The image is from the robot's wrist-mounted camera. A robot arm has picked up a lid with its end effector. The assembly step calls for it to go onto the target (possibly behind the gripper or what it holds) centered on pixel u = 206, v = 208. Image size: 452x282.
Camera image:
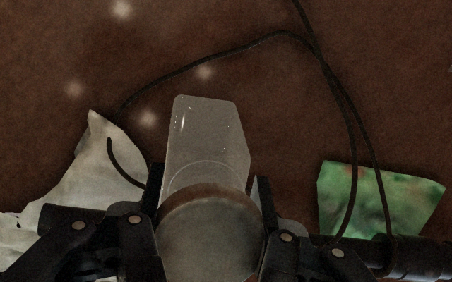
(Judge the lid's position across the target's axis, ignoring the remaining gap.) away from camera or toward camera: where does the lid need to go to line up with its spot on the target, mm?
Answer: away from camera, 8 mm
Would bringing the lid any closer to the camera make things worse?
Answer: Yes
